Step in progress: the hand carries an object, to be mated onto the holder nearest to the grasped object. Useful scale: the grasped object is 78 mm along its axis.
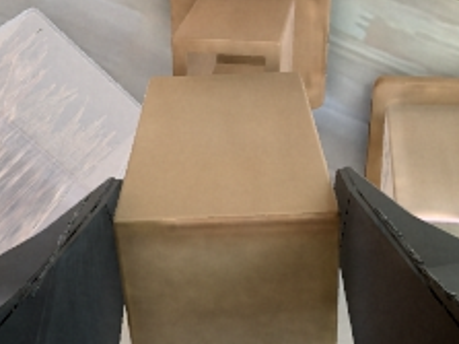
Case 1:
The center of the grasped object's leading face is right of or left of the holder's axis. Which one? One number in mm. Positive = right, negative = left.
6.0

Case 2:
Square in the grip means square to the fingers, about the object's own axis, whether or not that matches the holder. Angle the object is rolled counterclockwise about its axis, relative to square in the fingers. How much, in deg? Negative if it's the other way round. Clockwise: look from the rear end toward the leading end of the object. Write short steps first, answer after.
Across its leading end, its midline runs from (155, 146) to (301, 139)
Square in the fingers, that would run from (155, 146) to (301, 139)
So it's rolled about 0°
Answer: 0

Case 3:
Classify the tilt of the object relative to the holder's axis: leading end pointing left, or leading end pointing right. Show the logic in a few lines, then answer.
Leading end at (228, 143)
50 mm back along its center line: (231, 234)
If it were straight, that would be at (196, 239)
The difference has a component of 30.8 px right
At about 4.32 px/mm, that's 30.8 / 4.32 = 7.1 mm
Its rear end leans asin(7.1 / 50) = 8° that way, so its leading end points left
Answer: Left

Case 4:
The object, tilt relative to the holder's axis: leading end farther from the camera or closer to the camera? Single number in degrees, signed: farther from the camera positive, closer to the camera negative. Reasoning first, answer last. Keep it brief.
Leading end at (228, 143)
50 mm back along its center line: (231, 234)
If it were straight, that would be at (196, 239)
The difference has a component of 14.8 px closer to the camera
At about 3.54 px/mm, that's 14.8 / 3.54 = 4.2 mm
Its rear end leans asin(4.2 / 50) = 5° that way, so its leading end points farther from the camera
Answer: 5

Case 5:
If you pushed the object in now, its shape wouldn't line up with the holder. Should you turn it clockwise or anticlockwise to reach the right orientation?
Turn it clockwise.

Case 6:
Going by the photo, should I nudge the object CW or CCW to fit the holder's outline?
Nudge it 3° CW.

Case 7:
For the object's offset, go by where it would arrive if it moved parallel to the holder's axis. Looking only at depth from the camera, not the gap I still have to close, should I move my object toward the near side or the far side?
Toward the near side.
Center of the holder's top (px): (225, 90)
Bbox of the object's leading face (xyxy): [148, 69, 301, 210]
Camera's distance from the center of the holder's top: 21.4 cm
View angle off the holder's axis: 24°
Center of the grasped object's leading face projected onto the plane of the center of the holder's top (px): (232, 133)
